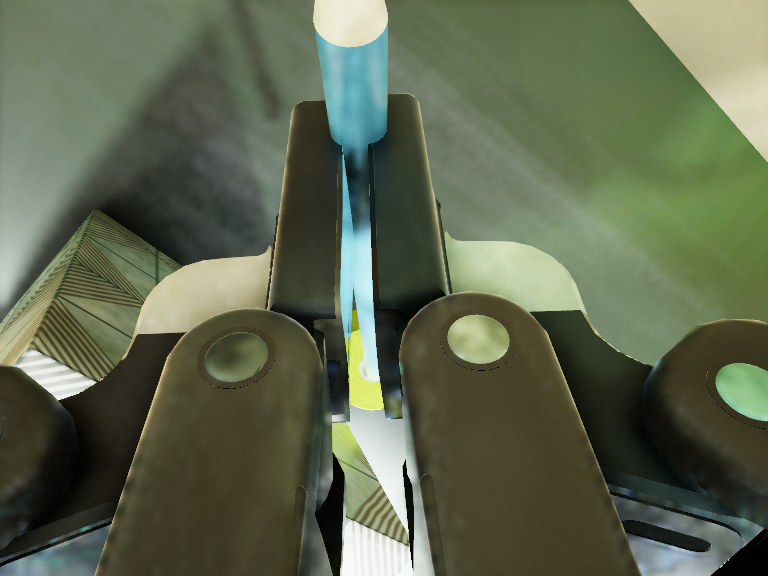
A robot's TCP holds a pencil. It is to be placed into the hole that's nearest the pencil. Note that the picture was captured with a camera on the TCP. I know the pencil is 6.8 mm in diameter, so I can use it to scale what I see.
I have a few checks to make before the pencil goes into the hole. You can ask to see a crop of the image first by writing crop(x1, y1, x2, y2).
crop(320, 320, 420, 420)
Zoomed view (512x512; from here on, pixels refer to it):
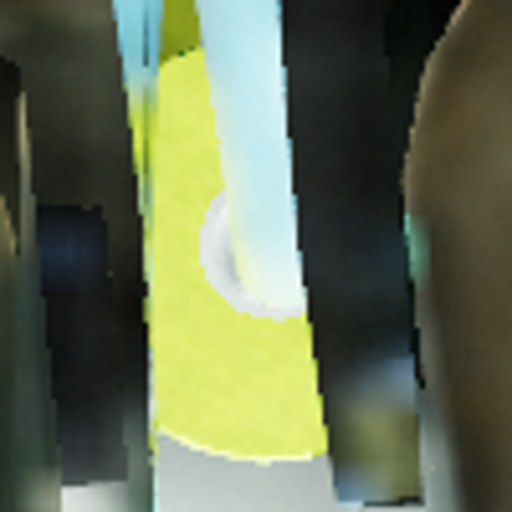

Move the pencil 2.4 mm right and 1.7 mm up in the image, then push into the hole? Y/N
No. Tilt the pencil's rear end 8 degrees right and 11 degrees down in the image, pivoting on its leading end. Then make that move, and slide it straight in.
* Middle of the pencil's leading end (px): (286, 262)
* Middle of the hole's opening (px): (273, 244)
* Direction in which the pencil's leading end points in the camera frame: [0.00, 0.34, 0.94]
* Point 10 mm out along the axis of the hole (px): (289, 241)
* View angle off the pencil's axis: 12 degrees
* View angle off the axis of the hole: 7 degrees

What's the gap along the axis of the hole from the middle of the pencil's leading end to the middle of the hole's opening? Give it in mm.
Unclear when looking along the axis: probably 8 to 32 mm. A side view would settle it.
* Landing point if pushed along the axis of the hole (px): (243, 266)
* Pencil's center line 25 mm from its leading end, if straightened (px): (335, 256)
